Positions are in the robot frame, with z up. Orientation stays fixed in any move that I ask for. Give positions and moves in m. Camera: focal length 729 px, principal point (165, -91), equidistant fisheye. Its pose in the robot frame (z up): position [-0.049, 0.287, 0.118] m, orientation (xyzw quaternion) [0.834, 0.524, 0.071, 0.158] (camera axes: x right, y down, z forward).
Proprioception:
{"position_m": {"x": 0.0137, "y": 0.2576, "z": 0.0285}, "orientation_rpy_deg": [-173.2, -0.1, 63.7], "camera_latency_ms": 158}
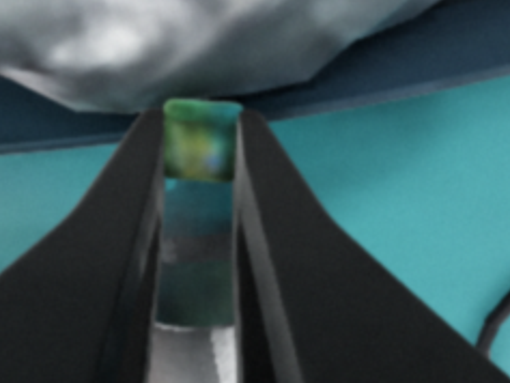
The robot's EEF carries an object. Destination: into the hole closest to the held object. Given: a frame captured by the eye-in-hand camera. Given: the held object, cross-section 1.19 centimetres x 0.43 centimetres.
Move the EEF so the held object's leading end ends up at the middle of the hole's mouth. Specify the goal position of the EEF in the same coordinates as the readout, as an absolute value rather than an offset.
{"x": 0.0254, "y": 0.2531, "z": 0.0322}
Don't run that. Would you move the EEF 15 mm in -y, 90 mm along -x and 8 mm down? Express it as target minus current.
{"x": -0.0900, "y": -0.0150, "z": -0.0080}
